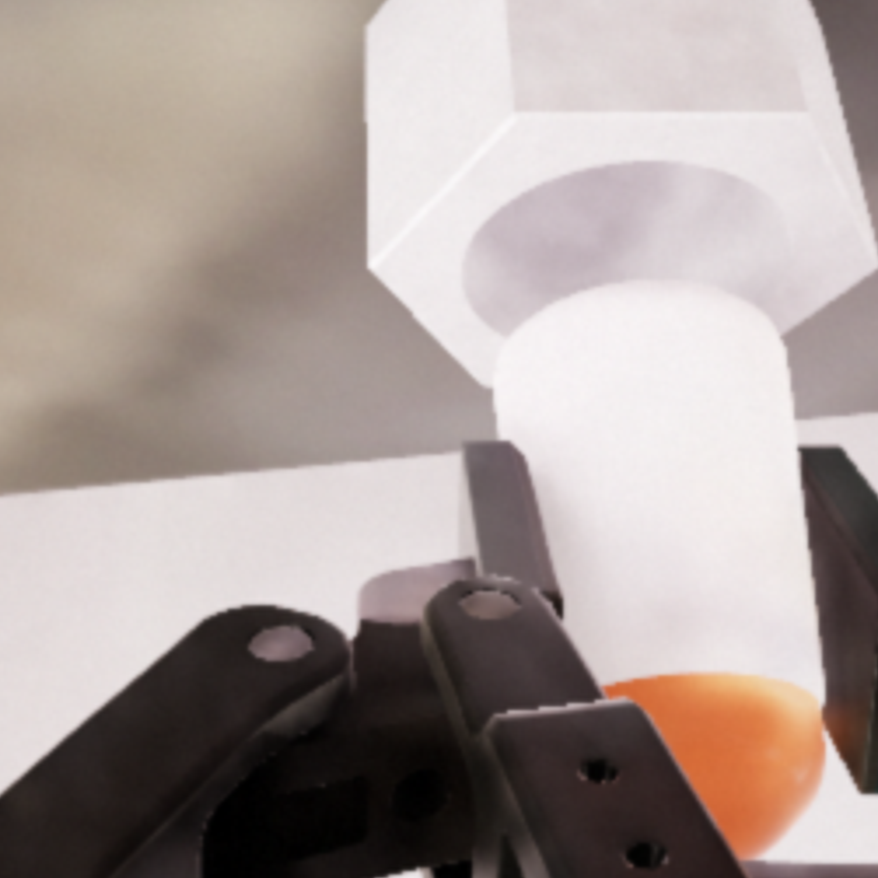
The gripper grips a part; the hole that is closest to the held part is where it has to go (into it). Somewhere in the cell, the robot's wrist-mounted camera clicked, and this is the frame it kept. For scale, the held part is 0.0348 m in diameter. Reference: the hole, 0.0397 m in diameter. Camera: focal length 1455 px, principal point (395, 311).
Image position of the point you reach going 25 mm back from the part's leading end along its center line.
(658, 539)

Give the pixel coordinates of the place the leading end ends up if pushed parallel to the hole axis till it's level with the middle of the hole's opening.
(628, 302)

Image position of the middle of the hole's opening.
(625, 269)

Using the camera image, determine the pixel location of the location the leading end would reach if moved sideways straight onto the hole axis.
(632, 319)

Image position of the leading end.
(634, 351)

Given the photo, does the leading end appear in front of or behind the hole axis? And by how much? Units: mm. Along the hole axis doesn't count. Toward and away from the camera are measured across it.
7 mm behind

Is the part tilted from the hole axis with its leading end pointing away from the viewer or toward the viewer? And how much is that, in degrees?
1° toward

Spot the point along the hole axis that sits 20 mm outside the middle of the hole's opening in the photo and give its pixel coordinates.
(644, 411)

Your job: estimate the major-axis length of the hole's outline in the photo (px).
335

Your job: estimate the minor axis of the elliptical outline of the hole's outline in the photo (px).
194

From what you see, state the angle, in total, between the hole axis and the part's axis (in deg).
1
